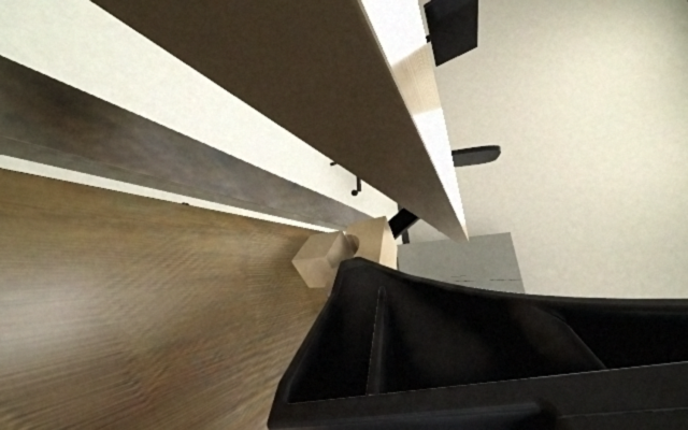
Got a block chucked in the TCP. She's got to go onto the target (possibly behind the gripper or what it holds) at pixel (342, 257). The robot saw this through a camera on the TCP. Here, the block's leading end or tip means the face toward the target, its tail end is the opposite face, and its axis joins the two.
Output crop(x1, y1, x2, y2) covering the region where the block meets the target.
crop(290, 180, 440, 330)
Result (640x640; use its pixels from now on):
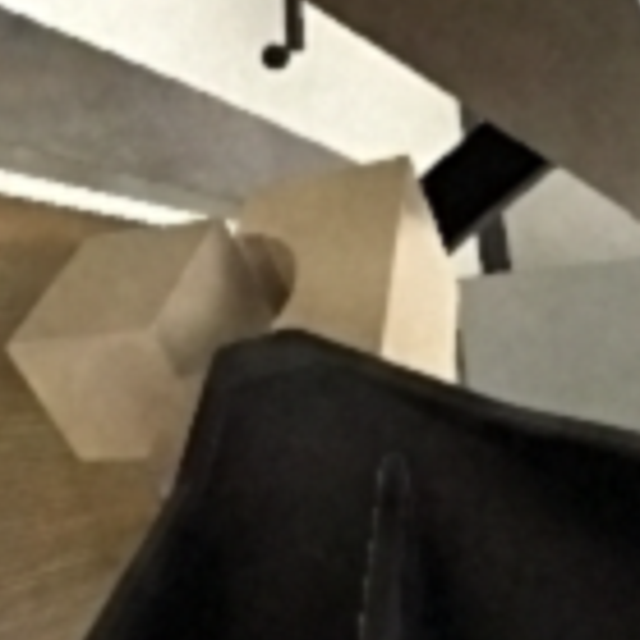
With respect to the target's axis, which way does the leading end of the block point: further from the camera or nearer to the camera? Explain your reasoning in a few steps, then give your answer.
Leading end at (243,371)
20 mm back along its center line: (365,355)
If it were straight, that would be at (361,363)
The difference has a component of 5.1 px further from the camera
At about 2.68 px/mm, that's 5.1 / 2.68 = 1.9 mm
Its tail end leans asin(1.9 / 20) = 5° that way, so its leading end points nearer to the camera
Answer: nearer
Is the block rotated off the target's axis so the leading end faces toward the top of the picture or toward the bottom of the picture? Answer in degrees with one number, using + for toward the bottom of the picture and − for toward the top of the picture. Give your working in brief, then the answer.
Leading end at (243,371)
20 mm back along its center line: (365,355)
If it were straight, that would be at (361,363)
The difference has a component of 8.1 px toward the top of the picture
At about 6.98 px/mm, that's 8.1 / 6.98 = 1.2 mm
Its tail end leans asin(1.2 / 20) = 3° that way, so its leading end points toward the bottom of the picture
Answer: 3
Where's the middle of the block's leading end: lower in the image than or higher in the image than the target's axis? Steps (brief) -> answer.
Leading end at (243,371), target at (225,333)
Gap along the axis ≈ 4.5 mm
Pushed straight on, it lands at (218,373)
Its miss has a component of 39.6 px toward the bottom of the picture
Scale that way ≈ 6.34 px/mm
Offset = 39.6 / 6.34 = 6.2 mm
Answer: lower
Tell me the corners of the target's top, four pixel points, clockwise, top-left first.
(222,208), (285,332), (229,468), (149,333)
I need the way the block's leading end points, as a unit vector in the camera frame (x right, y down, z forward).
[-0.89, 0.22, 0.39]
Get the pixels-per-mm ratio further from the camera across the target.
3.2
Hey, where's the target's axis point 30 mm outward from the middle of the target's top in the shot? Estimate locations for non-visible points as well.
(400,317)
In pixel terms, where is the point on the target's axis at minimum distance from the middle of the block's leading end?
(249,331)
